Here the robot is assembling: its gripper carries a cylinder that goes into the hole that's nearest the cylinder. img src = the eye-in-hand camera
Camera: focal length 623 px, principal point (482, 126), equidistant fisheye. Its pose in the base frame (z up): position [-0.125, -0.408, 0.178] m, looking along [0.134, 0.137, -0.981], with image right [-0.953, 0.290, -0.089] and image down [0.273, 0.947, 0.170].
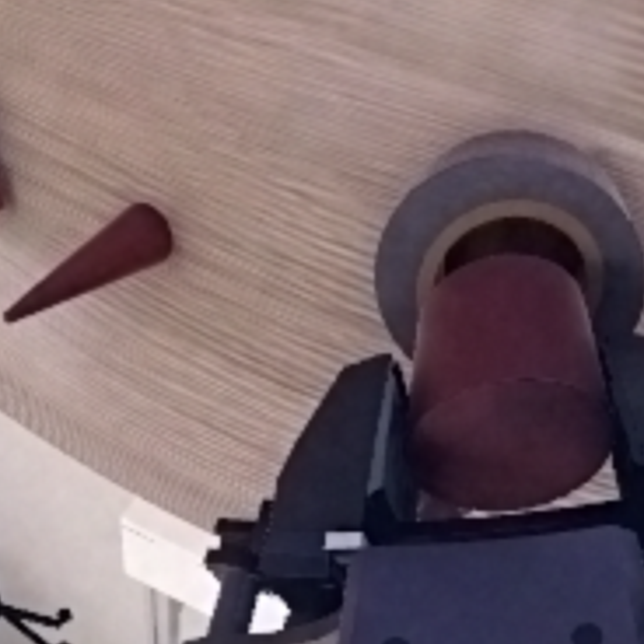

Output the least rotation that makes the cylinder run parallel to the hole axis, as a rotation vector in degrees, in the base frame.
[11, 3, 0]
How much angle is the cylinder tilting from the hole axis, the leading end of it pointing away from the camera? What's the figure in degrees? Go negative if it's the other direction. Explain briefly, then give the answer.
Leading end at (500, 323)
30 mm back along its center line: (506, 416)
If it were straight, that would be at (490, 396)
The difference has a component of 19.9 px farther from the camera
At about 4.12 px/mm, that's 19.9 / 4.12 = 4.8 mm
Its tail end leans asin(4.8 / 30) = 9° that way, so its leading end points closer to the camera
Answer: -9
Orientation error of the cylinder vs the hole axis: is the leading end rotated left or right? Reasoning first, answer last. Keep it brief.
Leading end at (500, 323)
30 mm back along its center line: (506, 416)
If it were straight, that would be at (490, 396)
The difference has a component of 18.5 px right
At about 5.24 px/mm, that's 18.5 / 5.24 = 3.5 mm
Its tail end leans asin(3.5 / 30) = 7° that way, so its leading end points left
Answer: Left
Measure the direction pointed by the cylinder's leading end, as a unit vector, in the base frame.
[0.05, -0.19, -0.98]
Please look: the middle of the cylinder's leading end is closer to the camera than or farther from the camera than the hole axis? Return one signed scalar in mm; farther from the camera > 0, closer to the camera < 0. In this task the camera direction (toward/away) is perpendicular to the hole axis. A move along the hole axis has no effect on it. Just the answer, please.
1.9
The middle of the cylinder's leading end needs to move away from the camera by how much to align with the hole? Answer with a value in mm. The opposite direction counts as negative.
-1.9
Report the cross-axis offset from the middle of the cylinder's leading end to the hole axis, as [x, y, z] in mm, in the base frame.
[-1.6, -1.4, 0.0]
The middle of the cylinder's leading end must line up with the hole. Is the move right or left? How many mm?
0.9 mm right
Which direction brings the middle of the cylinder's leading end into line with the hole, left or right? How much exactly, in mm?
0.9 mm right
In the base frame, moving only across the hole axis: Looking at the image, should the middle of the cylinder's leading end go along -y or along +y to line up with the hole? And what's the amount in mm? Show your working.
Move right ≈ 0.9 mm, along [-0.92, 0.39, 0.00]
Move farther from the camera ≈ -1.9 mm, along [0.39, 0.92, 0.00]
y: 0.9 × 0.39 + -1.9 × 0.92 = -1.4 mm
Answer: 1.4 mm -y
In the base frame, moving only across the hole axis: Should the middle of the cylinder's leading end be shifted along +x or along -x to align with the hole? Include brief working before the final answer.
Move right ≈ 0.9 mm, along [-0.92, 0.39, 0.00]
Move farther from the camera ≈ -1.9 mm, along [0.39, 0.92, 0.00]
x: 0.9 × -0.92 + -1.9 × 0.39 = -1.6 mm
Answer: -x
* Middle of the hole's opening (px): (508, 290)
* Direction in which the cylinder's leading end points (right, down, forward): [-0.01, -0.34, 0.94]
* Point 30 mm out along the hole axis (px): (501, 349)
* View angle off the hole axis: 25 degrees
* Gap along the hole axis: 15.0 mm
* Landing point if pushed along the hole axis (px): (504, 296)
